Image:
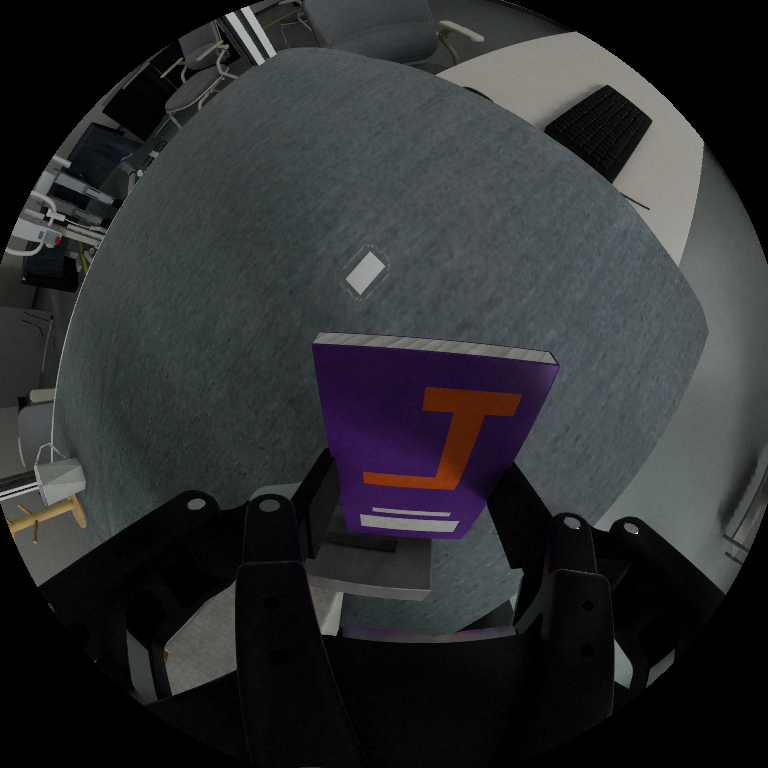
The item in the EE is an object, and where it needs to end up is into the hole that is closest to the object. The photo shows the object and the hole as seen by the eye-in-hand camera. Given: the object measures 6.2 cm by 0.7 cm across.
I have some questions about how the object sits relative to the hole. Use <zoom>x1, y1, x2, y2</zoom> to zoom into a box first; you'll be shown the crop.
<zoom>210, 350, 560, 700</zoom>
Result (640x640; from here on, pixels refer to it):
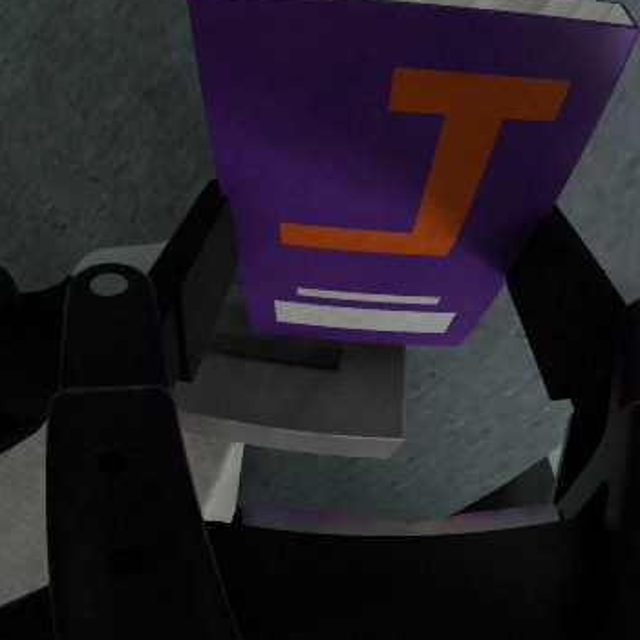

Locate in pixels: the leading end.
[358, 331]

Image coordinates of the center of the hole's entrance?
[238, 346]

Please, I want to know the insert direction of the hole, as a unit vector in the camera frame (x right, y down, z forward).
[-0.07, 0.82, 0.56]

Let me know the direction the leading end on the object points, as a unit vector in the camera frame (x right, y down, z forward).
[-0.02, 0.79, 0.62]

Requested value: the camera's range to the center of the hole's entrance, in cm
16.1 cm

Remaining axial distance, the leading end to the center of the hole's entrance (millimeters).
8 mm

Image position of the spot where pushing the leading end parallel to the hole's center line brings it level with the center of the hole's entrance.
[355, 342]

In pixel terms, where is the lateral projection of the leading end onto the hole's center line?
[236, 336]

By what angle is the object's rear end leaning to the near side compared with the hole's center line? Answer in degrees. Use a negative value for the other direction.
4

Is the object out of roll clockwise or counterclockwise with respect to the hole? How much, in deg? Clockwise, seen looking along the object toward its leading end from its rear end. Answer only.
0°

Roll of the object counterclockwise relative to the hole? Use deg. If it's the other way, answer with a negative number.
0

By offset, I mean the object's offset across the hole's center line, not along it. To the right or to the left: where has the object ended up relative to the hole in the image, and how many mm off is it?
To the right, 35 mm

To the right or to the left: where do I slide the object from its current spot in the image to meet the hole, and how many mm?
To the left, 35 mm

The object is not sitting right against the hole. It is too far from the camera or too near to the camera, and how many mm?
Too far from the camera, by 5 mm.

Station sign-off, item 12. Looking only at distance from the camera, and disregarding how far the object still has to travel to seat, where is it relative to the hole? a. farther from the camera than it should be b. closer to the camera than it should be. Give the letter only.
a

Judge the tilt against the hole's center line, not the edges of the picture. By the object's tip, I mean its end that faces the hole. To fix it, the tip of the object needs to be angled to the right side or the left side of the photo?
It needs to be angled to the left side.

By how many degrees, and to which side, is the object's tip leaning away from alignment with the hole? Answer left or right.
3 degrees, right

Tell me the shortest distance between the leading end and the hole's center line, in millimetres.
35 mm
